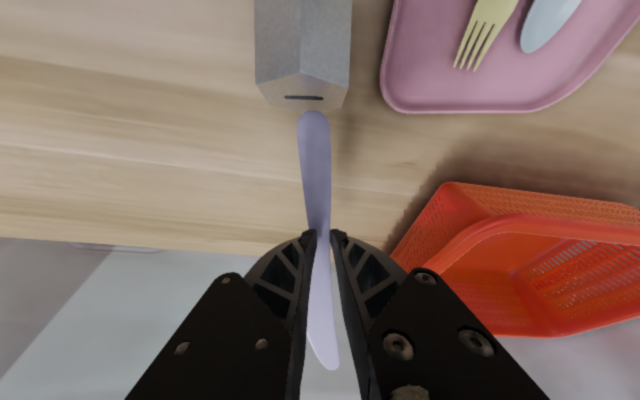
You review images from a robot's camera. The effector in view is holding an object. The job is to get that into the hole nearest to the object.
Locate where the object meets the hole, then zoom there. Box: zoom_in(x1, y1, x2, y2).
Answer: zoom_in(210, 40, 410, 240)
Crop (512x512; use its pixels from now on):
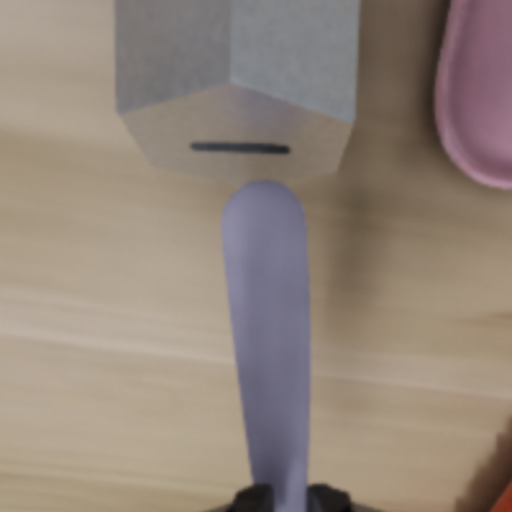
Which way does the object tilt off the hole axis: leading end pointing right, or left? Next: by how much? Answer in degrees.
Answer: 4 degrees left
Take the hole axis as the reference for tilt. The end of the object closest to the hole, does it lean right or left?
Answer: It leans left.
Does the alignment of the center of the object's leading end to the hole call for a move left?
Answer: Yes
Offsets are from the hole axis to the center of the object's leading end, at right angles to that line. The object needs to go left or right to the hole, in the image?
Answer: Left
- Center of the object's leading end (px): (263, 181)
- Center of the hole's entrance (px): (240, 147)
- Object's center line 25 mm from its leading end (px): (267, 294)
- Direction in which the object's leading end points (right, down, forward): [-0.03, -0.99, -0.14]
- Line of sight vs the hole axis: 69 degrees
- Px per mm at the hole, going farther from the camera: 1.9
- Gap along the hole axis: 6.2 mm
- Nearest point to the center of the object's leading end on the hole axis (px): (239, 177)
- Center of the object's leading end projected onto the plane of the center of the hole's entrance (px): (263, 152)
